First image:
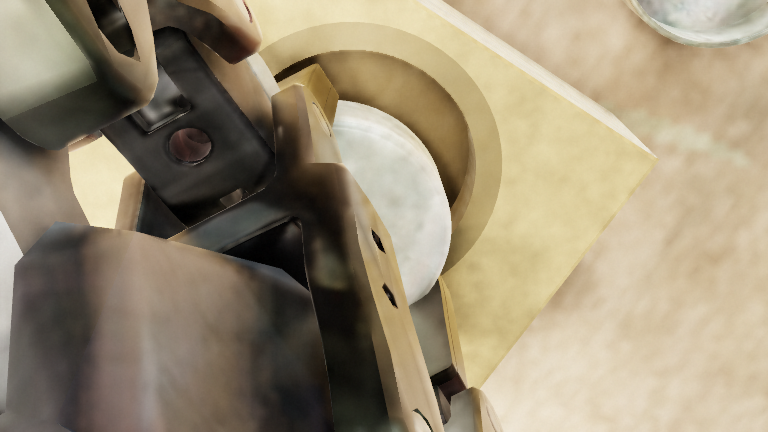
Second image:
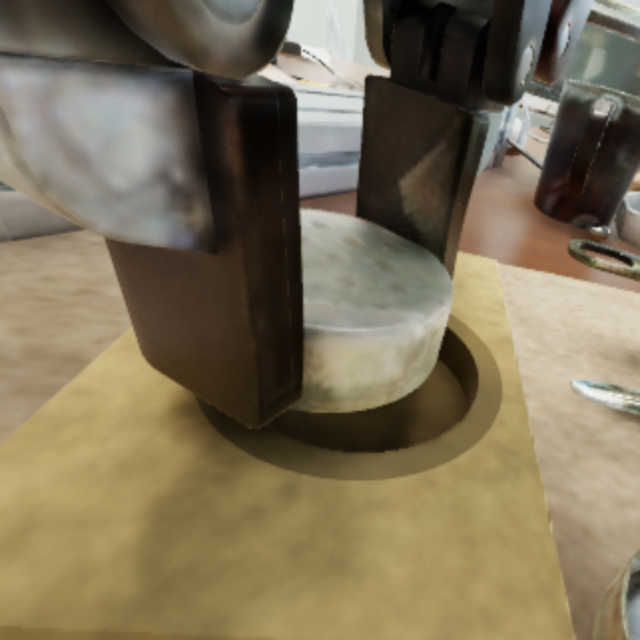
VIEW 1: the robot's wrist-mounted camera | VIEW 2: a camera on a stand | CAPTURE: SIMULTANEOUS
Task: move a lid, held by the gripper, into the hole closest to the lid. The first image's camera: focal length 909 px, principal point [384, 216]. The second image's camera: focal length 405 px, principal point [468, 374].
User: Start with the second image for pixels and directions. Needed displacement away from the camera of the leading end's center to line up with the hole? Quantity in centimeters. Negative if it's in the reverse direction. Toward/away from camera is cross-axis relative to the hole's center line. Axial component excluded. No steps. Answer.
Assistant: -0.13

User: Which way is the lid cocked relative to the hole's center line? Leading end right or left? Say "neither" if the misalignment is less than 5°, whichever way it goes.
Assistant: neither
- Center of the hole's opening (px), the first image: [354, 170]
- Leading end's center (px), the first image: [334, 203]
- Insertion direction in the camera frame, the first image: [-0.05, -0.38, 0.92]
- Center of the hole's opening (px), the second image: [364, 356]
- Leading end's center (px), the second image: [329, 336]
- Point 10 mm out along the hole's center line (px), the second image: [369, 312]
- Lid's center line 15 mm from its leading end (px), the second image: [334, 262]
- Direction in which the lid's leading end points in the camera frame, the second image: [-0.26, 0.76, 0.60]
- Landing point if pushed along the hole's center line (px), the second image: [329, 349]
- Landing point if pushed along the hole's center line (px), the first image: [334, 197]
